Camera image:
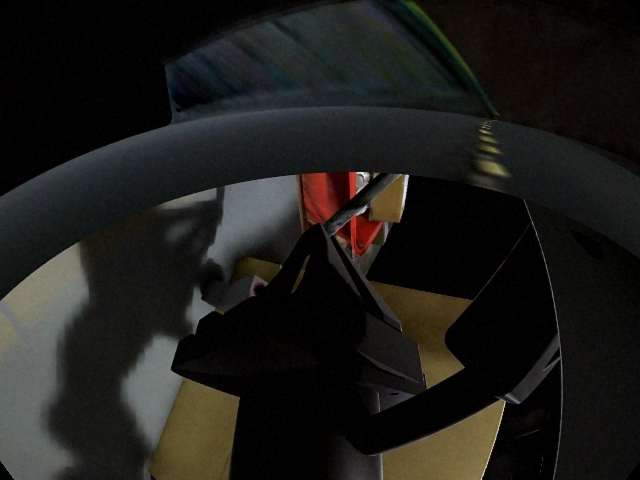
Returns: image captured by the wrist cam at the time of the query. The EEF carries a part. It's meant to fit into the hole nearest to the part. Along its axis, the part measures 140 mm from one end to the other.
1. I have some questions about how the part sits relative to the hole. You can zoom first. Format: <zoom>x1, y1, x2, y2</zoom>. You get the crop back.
<zoom>210, 220, 310, 320</zoom>
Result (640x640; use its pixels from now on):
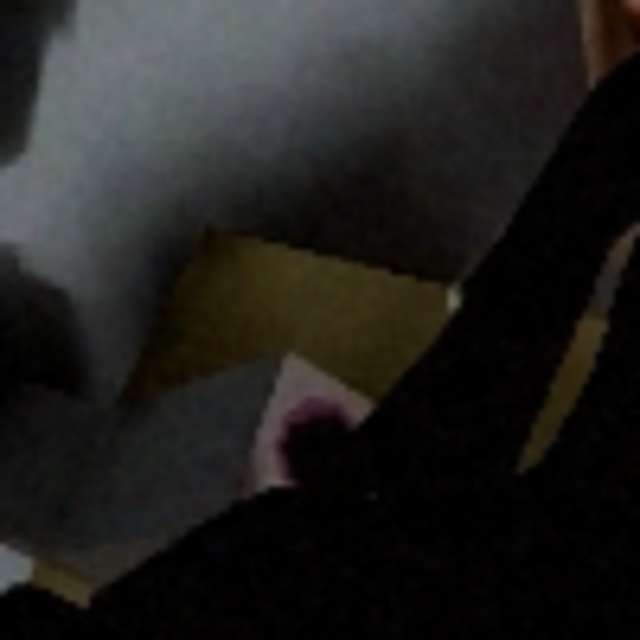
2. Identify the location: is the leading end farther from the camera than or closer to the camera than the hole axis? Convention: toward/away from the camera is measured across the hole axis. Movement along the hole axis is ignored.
Farther
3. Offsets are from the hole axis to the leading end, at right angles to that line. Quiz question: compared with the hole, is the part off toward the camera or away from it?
Away from it
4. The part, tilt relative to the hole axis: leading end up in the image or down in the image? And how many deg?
Unclear from this view: somewhere between 2.0° down and 34.0° down. A closer look or another angle would help.
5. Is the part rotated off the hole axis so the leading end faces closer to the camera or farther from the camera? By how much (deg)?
Hard to tell from this view: probably between 41.0° closer and 9.0° closer. A closer look or another angle would help.
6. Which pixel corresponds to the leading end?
(470, 311)
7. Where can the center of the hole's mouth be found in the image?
(322, 453)
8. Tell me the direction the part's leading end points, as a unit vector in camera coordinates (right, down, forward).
[-0.71, 0.62, 0.32]
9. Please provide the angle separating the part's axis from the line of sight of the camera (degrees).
61.3
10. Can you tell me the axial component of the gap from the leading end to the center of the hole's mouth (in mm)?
26
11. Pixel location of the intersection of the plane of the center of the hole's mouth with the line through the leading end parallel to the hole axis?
(337, 355)
